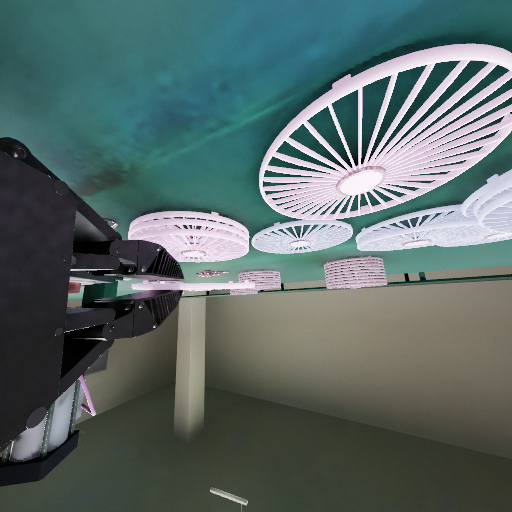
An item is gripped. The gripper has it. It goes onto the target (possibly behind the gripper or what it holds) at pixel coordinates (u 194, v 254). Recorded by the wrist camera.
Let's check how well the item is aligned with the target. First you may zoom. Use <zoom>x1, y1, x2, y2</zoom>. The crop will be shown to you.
<zoom>130, 210, 270, 350</zoom>
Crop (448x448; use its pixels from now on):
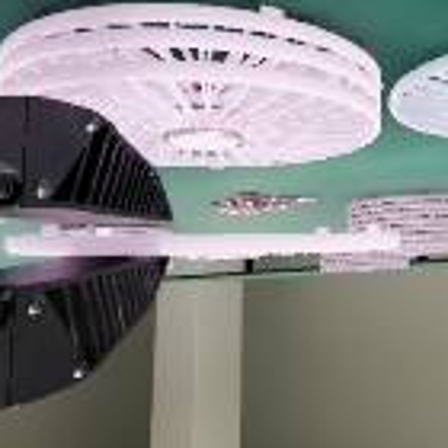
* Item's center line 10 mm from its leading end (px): x=219, y=252
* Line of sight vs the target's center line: 76.8 degrees
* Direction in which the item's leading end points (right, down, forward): [-0.01, -0.99, 0.14]
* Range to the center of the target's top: 25.7 cm
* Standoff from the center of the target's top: 33.2 mm
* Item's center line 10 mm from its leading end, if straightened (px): x=220, y=252
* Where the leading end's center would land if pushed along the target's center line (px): x=222, y=144

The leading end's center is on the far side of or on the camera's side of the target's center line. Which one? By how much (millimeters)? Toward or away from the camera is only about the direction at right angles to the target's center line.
Unclear from this view: somewhere between 9.0 mm to the camera's side and 15.0 mm to the far side. I'd look again from closer, or from another side.

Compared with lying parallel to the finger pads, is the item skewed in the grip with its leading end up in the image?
Yes

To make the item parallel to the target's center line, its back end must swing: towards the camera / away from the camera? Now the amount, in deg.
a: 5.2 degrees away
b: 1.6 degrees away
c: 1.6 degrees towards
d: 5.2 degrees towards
d

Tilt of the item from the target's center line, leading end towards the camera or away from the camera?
Towards
